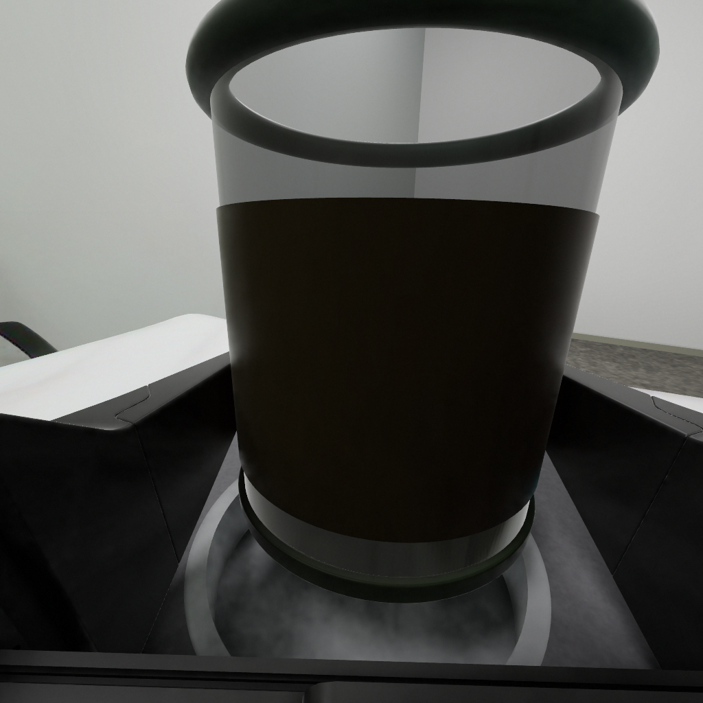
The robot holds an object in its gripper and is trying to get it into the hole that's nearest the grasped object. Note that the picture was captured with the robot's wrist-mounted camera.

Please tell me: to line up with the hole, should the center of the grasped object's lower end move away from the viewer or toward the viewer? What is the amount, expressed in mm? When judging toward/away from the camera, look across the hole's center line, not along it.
11 mm toward

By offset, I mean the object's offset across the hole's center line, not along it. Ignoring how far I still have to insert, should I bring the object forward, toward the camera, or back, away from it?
I should bring it forward.

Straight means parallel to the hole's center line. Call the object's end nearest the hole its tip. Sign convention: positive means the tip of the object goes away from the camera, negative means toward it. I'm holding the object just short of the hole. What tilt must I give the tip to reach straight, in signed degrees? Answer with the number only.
4

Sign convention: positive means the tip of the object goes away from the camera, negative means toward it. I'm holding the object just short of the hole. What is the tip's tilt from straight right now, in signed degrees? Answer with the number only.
-4

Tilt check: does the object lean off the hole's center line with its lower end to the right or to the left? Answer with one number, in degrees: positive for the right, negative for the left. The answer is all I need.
0

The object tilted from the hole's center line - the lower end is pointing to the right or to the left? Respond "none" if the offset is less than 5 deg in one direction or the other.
none

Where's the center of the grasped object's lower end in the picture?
(381, 473)

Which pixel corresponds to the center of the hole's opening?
(364, 529)

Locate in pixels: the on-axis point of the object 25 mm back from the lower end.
(386, 399)

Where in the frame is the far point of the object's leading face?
(382, 413)

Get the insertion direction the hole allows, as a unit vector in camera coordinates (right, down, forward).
[-0.01, 0.94, 0.35]

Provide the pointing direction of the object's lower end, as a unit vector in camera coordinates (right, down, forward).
[-0.03, 0.96, 0.29]

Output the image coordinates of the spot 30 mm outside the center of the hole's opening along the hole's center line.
(367, 442)

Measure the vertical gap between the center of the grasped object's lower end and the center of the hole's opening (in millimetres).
11

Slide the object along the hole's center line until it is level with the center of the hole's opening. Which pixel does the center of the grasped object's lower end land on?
(380, 503)

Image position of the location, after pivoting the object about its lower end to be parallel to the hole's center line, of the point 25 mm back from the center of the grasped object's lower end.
(385, 401)
